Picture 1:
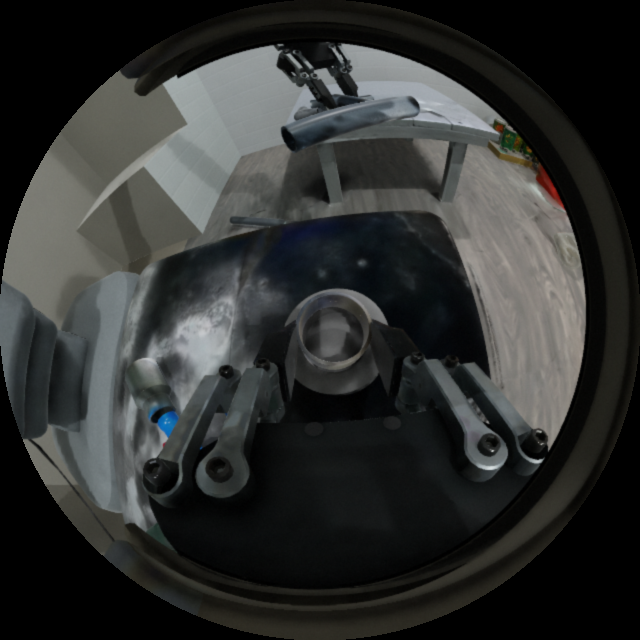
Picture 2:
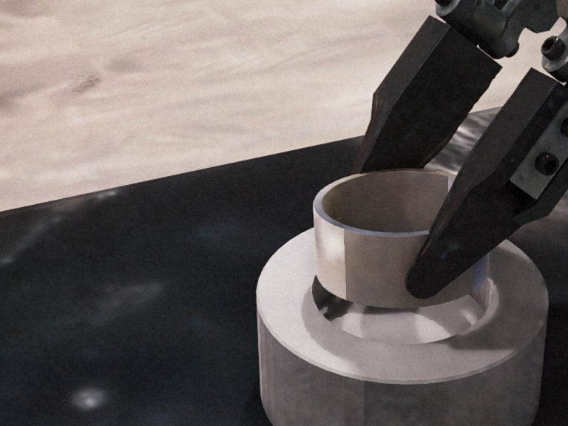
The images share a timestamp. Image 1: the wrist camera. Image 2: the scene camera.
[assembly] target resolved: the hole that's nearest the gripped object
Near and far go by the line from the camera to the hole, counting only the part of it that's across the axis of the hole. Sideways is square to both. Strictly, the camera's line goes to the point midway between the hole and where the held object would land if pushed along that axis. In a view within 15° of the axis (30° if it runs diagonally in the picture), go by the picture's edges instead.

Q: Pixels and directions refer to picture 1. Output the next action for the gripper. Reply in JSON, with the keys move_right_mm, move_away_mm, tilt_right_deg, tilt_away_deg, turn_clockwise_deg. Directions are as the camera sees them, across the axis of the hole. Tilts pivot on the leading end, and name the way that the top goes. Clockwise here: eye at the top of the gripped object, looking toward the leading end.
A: {"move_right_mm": -0.2, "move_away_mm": 0.3, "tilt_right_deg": -8, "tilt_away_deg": 6, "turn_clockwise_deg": 0}
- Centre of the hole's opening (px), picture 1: (333, 337)
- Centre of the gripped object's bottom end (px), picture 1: (333, 335)
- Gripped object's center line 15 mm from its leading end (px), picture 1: (333, 329)
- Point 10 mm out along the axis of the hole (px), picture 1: (331, 333)
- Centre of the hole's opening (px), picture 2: (401, 288)
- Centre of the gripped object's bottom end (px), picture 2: (402, 270)
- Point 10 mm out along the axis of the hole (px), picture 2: (402, 256)
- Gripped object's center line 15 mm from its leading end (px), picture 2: (401, 216)
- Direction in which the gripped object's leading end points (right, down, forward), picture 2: [0.05, 0.92, 0.39]
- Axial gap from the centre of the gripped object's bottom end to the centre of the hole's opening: 0.0057 m
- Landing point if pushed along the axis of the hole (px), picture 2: (401, 288)
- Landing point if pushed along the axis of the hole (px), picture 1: (334, 338)
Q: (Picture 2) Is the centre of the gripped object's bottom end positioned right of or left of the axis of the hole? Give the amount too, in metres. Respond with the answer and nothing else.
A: Right, 0.0001 m
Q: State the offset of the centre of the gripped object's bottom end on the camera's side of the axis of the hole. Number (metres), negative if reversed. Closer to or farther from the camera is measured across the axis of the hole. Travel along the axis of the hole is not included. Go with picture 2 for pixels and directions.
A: -0.0004
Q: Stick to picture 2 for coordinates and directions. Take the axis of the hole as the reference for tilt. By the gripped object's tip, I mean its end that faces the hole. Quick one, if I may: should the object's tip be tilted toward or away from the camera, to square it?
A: Away
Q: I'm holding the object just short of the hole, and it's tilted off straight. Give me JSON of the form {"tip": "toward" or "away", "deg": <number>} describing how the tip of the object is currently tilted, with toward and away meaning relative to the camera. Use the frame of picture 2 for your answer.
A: {"tip": "toward", "deg": 10}
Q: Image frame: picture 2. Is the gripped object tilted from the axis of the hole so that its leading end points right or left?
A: Right
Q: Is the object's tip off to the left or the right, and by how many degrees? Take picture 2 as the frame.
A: The right, 2°
